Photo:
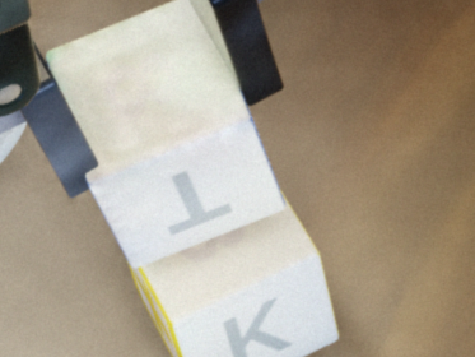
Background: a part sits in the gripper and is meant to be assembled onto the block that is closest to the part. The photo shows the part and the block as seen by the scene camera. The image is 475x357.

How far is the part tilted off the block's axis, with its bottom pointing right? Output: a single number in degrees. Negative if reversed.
4
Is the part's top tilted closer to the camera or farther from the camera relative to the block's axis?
closer
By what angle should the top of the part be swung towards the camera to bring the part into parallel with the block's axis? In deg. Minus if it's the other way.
-6
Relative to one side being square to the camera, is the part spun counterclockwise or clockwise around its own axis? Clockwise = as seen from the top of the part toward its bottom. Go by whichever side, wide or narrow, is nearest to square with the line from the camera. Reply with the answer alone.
clockwise
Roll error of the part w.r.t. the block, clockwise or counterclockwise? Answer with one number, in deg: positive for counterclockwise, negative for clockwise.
-8
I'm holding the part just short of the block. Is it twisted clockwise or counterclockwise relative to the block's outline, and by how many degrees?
Clockwise, 8 degrees.
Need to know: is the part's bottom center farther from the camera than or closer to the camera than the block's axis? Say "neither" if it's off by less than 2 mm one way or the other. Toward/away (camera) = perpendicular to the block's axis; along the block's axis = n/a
farther
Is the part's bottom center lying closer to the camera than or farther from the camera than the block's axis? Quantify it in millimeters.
farther, 11 mm
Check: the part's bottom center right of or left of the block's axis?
left
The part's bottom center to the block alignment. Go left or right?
right
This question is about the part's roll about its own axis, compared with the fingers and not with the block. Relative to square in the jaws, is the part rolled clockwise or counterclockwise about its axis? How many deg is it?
clockwise, 8 degrees
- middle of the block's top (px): (212, 230)
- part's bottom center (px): (186, 175)
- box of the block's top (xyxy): [106, 139, 322, 326]
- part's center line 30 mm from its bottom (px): (146, 89)
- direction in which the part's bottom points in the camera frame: [0.26, 0.53, 0.81]
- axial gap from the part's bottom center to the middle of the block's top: 4 mm
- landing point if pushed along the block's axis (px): (190, 187)
